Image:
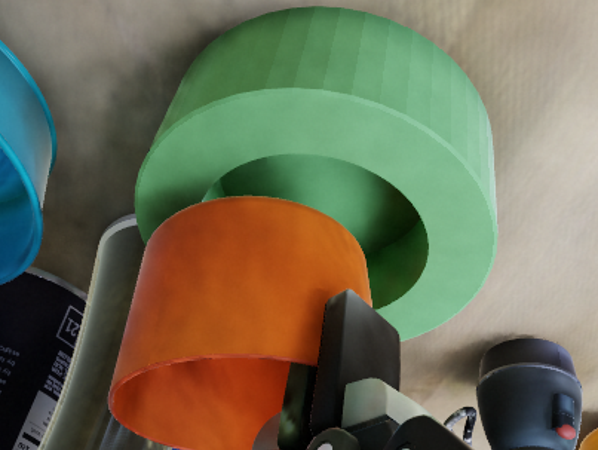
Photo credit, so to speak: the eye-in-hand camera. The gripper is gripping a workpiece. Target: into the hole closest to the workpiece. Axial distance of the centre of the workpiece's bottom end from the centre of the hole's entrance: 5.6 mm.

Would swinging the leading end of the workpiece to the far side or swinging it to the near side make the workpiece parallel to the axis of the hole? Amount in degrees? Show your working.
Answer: If it were straight, the workpiece would be seen about 49° from end-on
It's seen about 56° from end-on
Its back end leans 56 - 49 = 7° to the far side, so its leading end points to the near side
=> far side, 7 degrees

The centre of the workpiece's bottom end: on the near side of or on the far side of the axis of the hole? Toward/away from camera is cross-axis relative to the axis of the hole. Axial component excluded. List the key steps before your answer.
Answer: Leading end at (256, 257), hole at (311, 246)
Gap along the axis ≈ 5.6 mm
Pushed straight in, it lands at (260, 244)
Its miss has a component of 9.4 px to the far side
Scale that way ≈ 2.2 px/mm
Offset = 9.4 / 2.2 = 4.3 mm
=> far side

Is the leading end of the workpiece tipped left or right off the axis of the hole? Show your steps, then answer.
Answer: Leading end at (256, 257)
50 mm back along its center line: (247, 413)
If it were straight, that would be at (218, 399)
The difference has a component of 30.8 px right
At about 3.85 px/mm, that's 30.8 / 3.85 = 8.0 mm
Its back end leans asin(8.0 / 50) = 9° that way, so its leading end points left
=> left
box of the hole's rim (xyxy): [197, 154, 428, 317]
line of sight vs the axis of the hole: 47 degrees
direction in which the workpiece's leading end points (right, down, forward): [0.01, -0.85, 0.53]
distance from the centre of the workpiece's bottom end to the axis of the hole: 16.0 mm
